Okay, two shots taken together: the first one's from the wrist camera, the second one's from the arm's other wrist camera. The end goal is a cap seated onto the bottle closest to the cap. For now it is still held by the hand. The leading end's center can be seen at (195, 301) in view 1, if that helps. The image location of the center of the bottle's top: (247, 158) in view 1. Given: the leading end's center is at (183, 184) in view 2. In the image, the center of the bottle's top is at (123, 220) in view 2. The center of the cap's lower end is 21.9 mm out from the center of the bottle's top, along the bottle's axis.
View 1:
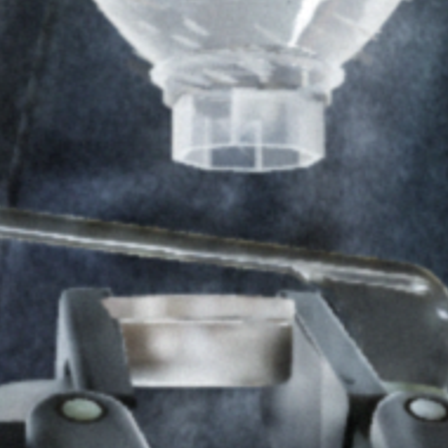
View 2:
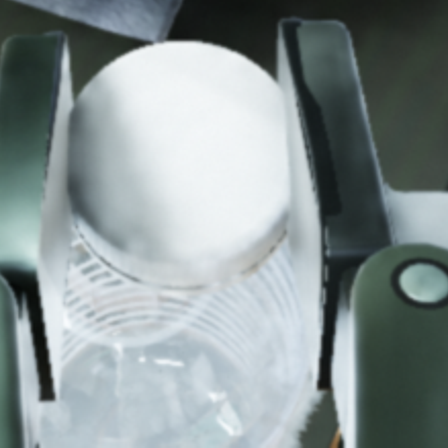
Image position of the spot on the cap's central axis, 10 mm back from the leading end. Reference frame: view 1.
(195, 370)
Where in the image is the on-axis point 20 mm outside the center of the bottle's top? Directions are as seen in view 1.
(246, 291)
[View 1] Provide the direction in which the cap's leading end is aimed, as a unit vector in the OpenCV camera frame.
[0.01, -0.99, 0.10]
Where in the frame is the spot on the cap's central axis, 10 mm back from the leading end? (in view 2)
(181, 151)
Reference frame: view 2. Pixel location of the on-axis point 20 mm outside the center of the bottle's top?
(116, 164)
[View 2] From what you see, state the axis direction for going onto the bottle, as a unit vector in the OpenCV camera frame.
[-0.01, 0.42, 0.91]
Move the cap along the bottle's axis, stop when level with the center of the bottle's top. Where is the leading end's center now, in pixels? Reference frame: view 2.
(182, 243)
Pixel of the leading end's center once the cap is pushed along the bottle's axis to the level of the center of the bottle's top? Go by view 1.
(198, 150)
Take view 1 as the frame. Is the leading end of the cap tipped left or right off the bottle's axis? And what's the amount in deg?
1.1° left
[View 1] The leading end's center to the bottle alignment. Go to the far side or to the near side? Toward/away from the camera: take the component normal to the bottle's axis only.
far side
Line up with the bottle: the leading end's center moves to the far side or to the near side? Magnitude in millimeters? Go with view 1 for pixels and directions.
5.3 mm to the far side
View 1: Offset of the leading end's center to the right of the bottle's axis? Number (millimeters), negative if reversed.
-7.3
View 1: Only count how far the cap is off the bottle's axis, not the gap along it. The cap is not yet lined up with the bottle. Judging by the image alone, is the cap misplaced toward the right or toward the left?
Toward the left
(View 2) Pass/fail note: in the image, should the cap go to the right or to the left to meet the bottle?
To the left
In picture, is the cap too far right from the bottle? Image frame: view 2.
Yes
